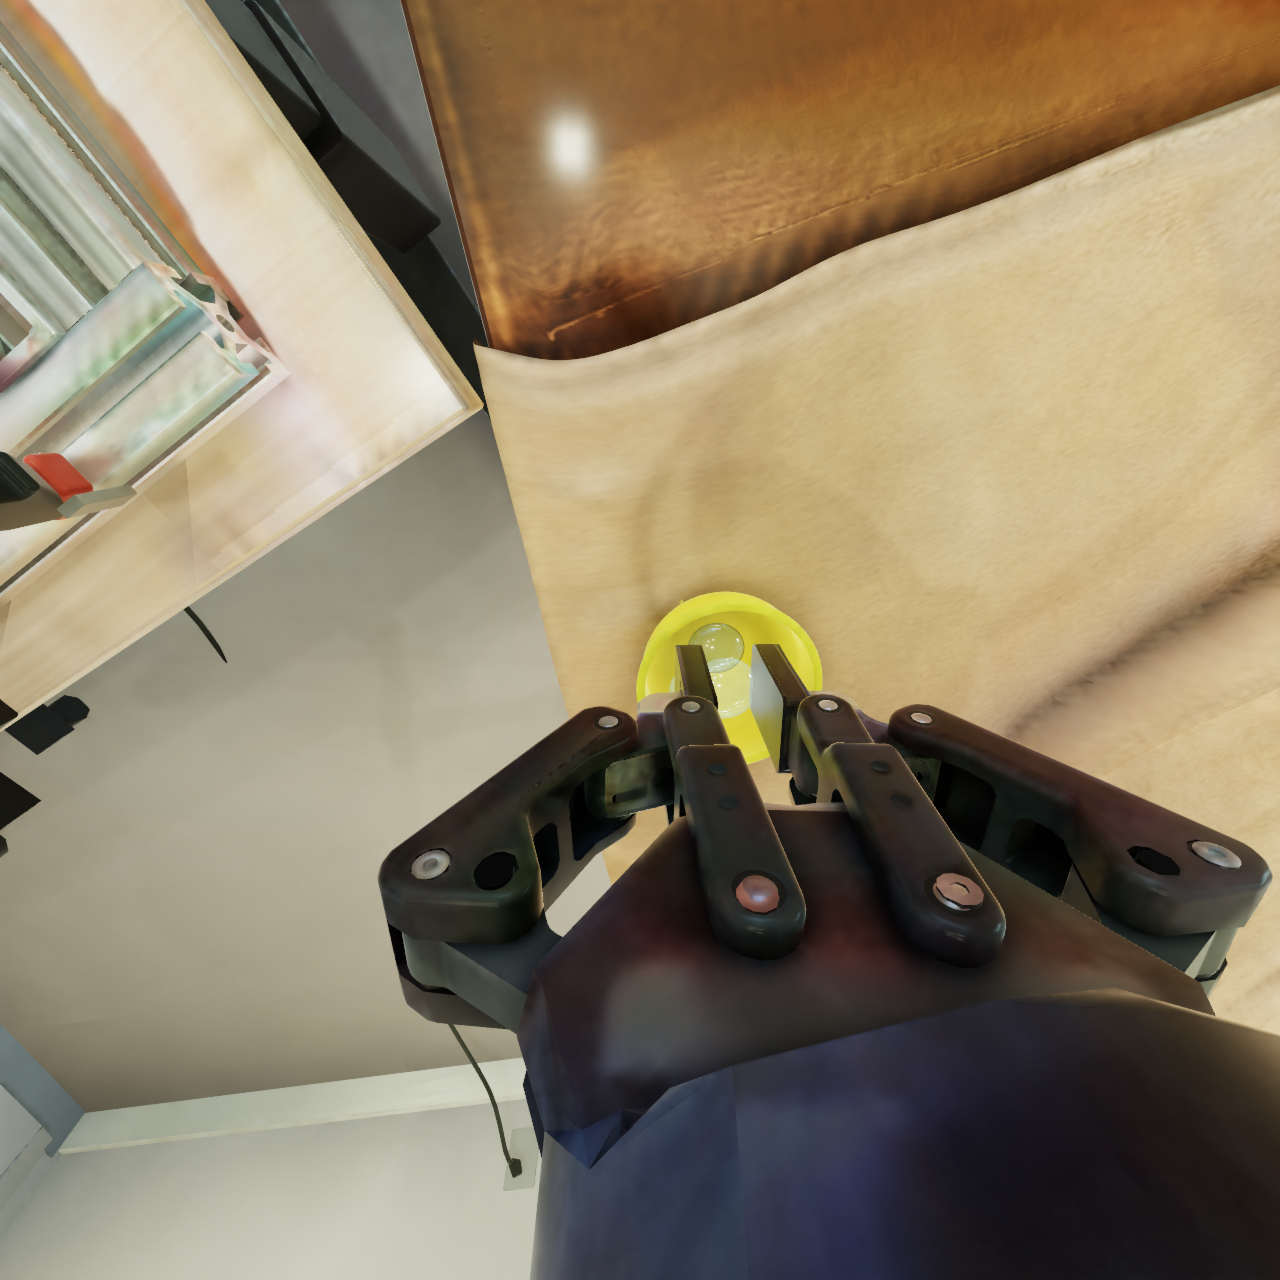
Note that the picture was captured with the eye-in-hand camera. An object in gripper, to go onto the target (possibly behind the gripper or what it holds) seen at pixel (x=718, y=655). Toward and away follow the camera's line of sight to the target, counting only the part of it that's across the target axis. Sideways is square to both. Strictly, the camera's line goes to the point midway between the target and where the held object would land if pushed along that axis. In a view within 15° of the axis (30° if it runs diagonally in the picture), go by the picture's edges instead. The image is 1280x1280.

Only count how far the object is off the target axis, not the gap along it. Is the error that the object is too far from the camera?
No
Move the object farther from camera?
Yes
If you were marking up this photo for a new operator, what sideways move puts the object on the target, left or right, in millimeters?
Right, 1.8 mm
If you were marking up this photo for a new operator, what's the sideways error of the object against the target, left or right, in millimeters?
Left, 1.8 mm
